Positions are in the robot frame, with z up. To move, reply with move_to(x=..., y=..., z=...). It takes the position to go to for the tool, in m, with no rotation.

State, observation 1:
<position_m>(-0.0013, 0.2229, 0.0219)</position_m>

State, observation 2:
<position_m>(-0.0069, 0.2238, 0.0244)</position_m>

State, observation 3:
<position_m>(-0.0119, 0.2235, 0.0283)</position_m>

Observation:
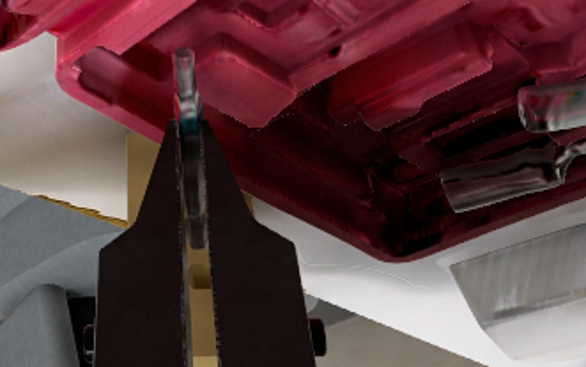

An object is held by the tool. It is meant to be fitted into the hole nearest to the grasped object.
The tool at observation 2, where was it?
(-0.0069, 0.2238, 0.0244)

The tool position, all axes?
(-0.0119, 0.2235, 0.0283)
